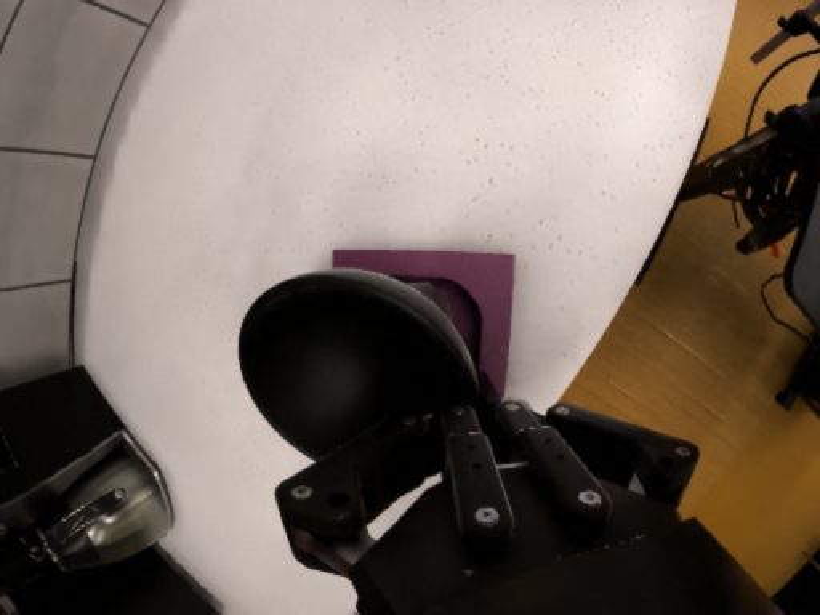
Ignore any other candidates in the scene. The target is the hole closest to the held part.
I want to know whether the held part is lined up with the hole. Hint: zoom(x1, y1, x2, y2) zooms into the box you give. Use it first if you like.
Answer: zoom(230, 190, 540, 500)
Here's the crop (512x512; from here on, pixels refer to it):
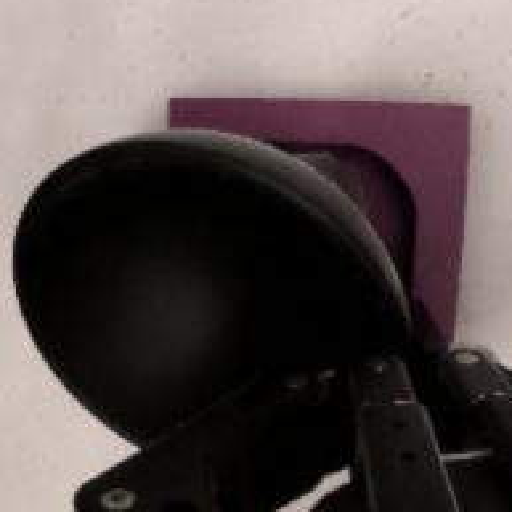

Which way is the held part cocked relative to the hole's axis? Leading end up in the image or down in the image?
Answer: up

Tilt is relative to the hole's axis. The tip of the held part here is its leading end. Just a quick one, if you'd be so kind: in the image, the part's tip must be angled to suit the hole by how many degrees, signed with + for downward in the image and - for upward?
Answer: +18°

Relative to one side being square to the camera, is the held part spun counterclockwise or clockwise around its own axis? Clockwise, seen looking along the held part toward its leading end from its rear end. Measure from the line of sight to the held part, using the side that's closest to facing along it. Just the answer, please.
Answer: counterclockwise

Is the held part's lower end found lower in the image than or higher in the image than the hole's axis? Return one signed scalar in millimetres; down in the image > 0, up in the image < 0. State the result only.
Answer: -7.7

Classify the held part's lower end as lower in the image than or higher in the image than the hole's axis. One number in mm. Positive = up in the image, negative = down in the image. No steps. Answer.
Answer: 7.7

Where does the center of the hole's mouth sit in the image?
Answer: (302, 253)

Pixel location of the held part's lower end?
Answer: (257, 238)

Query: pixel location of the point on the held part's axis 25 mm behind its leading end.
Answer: (233, 276)

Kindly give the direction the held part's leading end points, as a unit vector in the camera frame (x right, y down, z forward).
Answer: [0.25, -0.43, 0.87]

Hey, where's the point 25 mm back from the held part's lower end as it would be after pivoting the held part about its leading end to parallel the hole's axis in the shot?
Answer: (230, 254)

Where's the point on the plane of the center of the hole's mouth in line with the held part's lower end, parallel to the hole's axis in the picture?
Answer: (267, 231)
